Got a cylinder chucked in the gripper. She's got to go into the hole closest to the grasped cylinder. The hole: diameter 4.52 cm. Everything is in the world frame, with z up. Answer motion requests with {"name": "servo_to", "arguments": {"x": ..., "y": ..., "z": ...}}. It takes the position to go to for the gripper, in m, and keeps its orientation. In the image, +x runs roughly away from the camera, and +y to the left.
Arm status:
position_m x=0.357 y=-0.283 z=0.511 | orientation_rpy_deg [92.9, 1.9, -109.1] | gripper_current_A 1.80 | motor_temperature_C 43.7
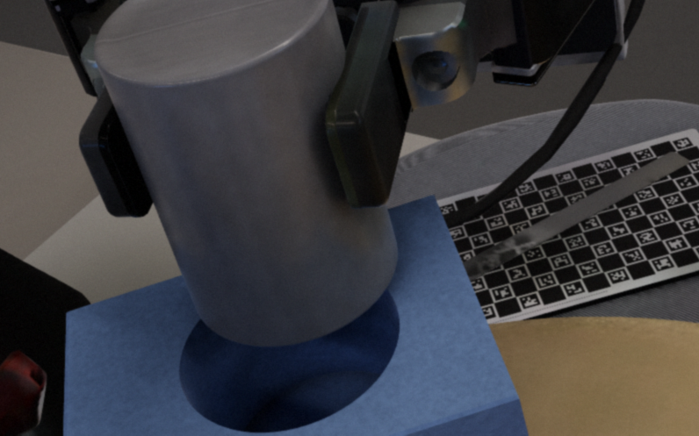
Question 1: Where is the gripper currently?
x=0.357 y=-0.283 z=0.511
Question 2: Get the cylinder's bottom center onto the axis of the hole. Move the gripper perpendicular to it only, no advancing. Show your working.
Now at x=0.357 y=-0.283 z=0.511
Move by x=-0.018 y=0.004 z=0.000
x: 0.357 - 0.018 = 0.339
y: -0.283 + 0.004 = -0.279
z: 0.511 + 0.000 = 0.511
=> {"name": "servo_to", "arguments": {"x": 0.339, "y": -0.279, "z": 0.511}}
